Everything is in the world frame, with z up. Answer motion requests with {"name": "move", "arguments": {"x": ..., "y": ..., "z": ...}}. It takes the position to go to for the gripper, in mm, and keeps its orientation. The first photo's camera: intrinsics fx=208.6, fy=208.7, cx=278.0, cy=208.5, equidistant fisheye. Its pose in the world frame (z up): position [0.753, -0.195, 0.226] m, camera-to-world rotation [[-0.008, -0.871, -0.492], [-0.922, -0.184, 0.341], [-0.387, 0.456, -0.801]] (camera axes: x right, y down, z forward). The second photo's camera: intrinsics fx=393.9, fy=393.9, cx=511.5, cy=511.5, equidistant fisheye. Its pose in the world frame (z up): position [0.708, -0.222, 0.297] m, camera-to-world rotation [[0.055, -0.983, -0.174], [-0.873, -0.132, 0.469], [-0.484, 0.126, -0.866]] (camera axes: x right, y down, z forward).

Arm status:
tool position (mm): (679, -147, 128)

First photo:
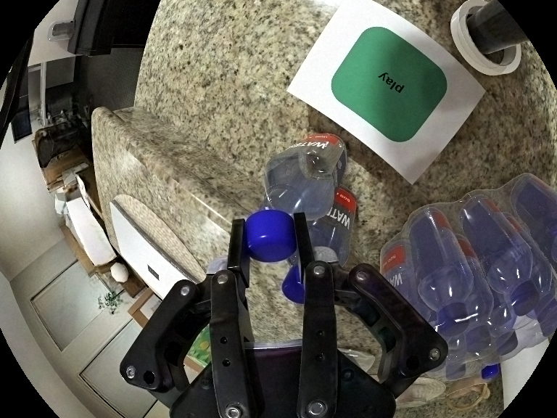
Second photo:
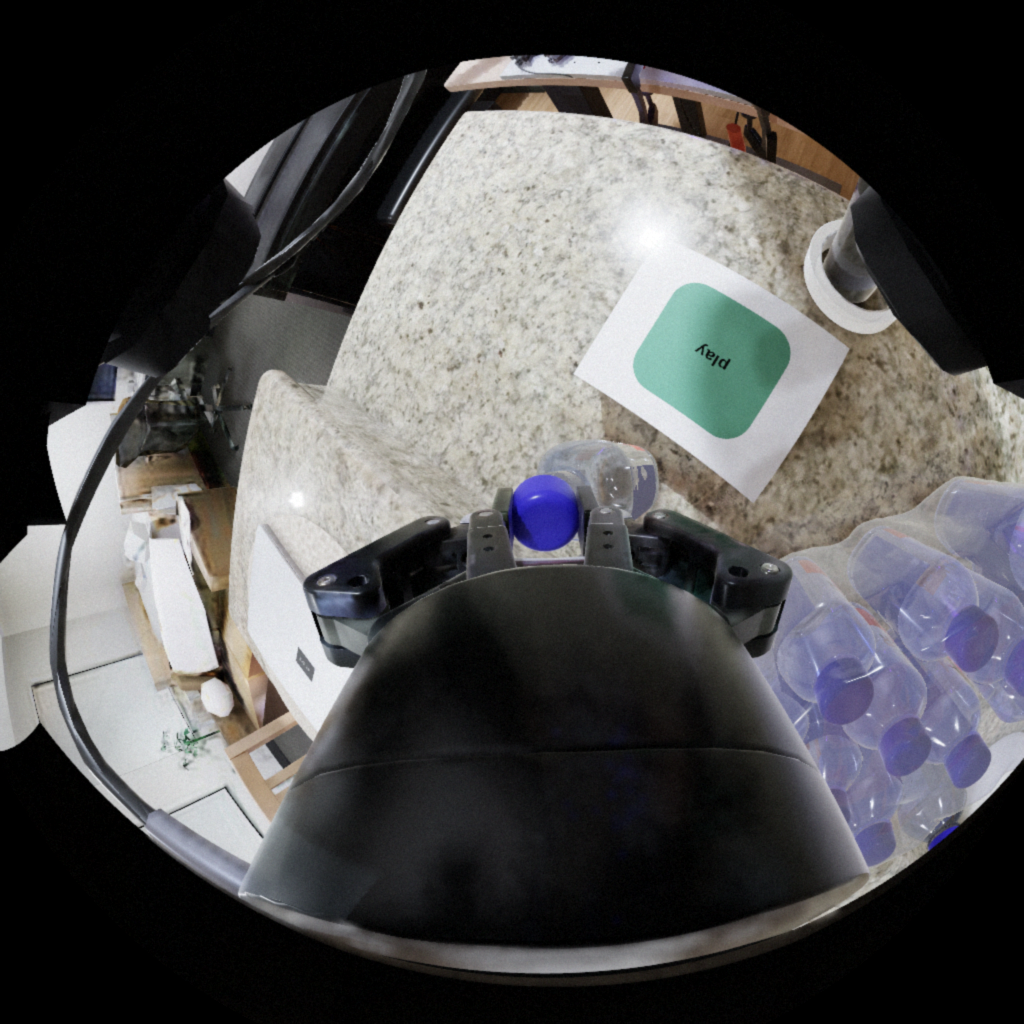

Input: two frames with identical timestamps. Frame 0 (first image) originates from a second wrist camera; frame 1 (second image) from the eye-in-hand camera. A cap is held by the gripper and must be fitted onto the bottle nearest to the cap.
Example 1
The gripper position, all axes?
(679, -147, 128)
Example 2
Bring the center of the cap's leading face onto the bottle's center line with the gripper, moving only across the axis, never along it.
{"name": "move", "arguments": {"x": 681, "y": -147, "z": 128}}
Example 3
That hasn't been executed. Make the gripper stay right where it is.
{"name": "move", "arguments": {"x": 679, "y": -147, "z": 128}}
